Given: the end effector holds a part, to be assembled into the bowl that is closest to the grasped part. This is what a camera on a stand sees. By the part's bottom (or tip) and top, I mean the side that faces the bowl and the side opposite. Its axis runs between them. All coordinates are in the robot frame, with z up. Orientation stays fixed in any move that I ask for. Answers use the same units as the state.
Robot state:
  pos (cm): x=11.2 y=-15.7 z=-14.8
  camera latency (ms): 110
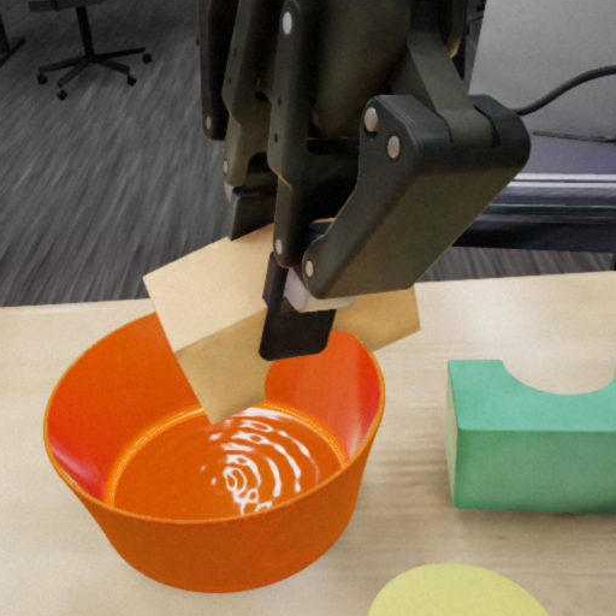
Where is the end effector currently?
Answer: x=11.2 y=-15.7 z=-14.8
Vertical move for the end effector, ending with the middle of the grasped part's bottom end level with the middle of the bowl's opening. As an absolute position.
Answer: x=11.2 y=-15.7 z=-16.2
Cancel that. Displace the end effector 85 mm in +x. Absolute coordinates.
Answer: x=19.7 y=-15.7 z=-14.8
